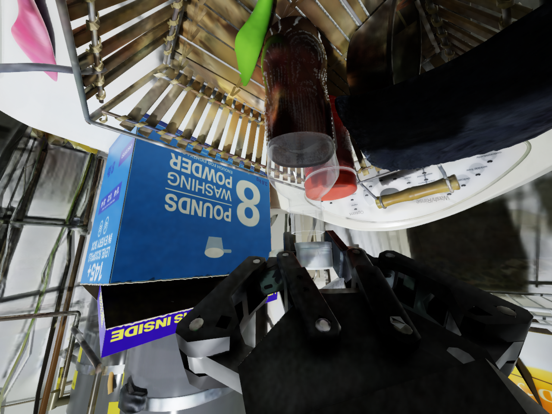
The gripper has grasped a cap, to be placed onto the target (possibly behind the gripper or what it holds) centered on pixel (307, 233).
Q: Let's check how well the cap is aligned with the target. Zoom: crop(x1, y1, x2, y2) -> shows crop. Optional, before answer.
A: crop(270, 210, 370, 310)
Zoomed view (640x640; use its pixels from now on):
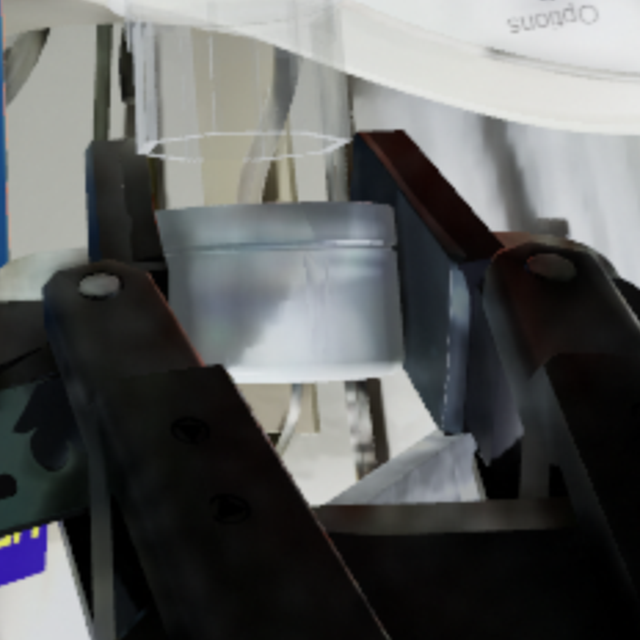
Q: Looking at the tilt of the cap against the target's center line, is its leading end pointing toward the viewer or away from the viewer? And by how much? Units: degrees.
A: 1 deg toward
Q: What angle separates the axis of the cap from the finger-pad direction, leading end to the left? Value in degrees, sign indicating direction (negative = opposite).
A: -1
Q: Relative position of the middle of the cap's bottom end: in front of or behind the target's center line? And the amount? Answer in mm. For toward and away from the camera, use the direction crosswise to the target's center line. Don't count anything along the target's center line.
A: Unclear from this view: probably between 1 mm behind and 12 mm behind. I'd look again from closer, or from another side.
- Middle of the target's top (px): (240, 147)
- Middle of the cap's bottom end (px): (264, 211)
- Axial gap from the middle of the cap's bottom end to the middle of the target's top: 8 mm
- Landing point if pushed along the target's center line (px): (260, 150)
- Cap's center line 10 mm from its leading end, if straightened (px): (269, 294)
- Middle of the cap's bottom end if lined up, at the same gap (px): (243, 209)
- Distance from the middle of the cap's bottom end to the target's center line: 4 mm
